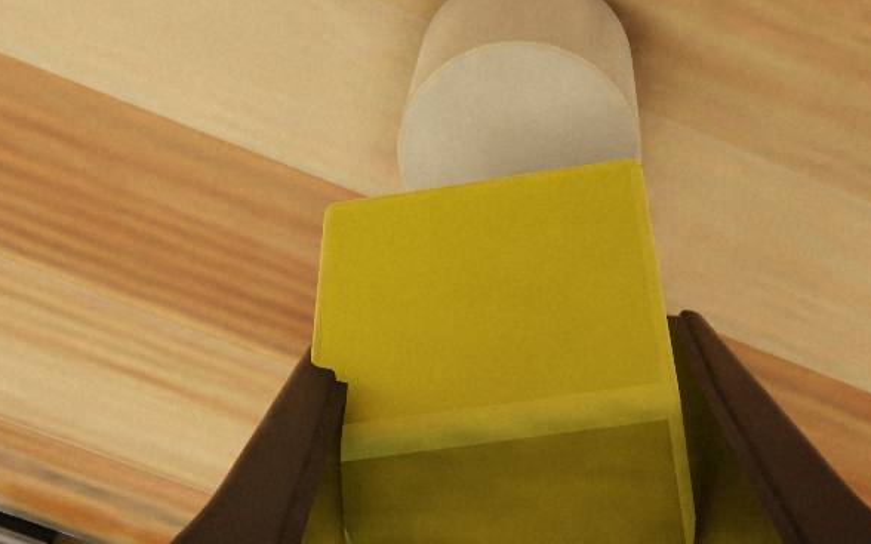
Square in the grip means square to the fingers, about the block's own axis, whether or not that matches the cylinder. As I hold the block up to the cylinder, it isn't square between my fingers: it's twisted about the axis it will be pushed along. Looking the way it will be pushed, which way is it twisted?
Counterclockwise
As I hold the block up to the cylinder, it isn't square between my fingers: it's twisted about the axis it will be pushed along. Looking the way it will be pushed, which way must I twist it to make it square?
Clockwise
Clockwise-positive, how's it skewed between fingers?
-11°
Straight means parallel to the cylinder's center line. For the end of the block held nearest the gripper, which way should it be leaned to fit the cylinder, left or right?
left
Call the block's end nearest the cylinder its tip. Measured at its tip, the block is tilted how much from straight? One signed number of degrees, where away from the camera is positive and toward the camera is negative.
-15°
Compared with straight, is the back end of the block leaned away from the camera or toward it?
Away from the camera
